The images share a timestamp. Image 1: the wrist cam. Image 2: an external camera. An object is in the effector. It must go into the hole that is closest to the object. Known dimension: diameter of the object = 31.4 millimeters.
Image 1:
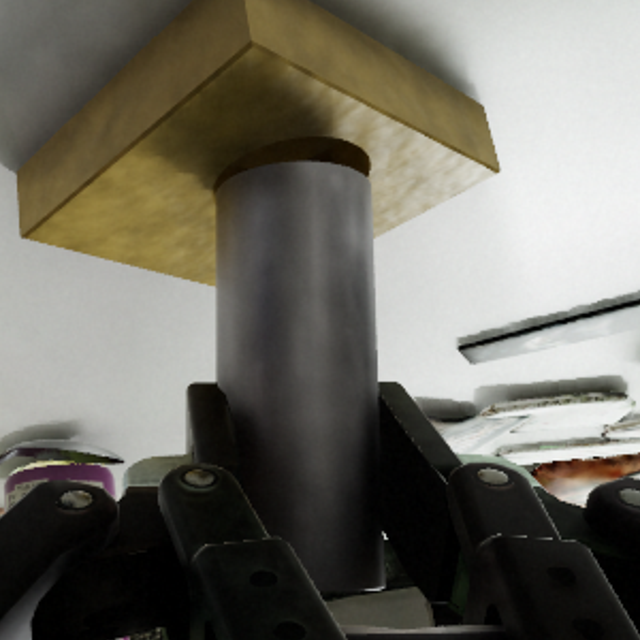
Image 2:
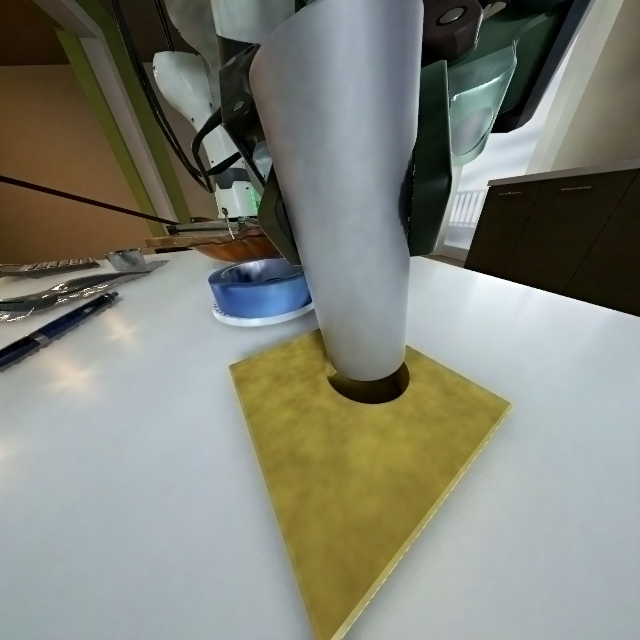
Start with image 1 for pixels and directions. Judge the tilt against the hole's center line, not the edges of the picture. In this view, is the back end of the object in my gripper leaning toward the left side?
Yes
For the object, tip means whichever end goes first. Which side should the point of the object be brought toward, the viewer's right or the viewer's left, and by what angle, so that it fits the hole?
The viewer's left, 8°
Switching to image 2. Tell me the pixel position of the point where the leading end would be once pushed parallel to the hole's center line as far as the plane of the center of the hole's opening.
x=363, y=359
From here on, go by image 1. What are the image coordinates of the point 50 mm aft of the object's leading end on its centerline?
x=296, y=437
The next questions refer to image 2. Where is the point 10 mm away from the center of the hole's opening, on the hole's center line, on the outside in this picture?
x=366, y=349
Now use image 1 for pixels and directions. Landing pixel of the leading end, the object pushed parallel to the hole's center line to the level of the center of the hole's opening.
x=288, y=170
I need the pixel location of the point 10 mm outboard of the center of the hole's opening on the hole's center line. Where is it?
x=297, y=225
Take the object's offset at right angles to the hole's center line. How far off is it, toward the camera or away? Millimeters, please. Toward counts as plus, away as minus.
+5.3 mm
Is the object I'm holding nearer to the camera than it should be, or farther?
It's nearer than it should be.
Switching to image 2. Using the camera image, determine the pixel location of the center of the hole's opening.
x=365, y=367
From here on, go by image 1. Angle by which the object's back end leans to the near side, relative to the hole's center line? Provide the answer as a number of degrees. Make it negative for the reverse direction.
-6
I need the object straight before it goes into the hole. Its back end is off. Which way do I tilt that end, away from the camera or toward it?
Toward the camera.
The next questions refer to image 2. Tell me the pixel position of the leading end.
x=364, y=349
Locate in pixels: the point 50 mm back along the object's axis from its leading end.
x=349, y=220
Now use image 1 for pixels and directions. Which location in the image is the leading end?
x=292, y=194
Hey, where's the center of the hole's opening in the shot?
x=290, y=183
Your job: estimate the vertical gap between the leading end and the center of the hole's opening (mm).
5.7 mm
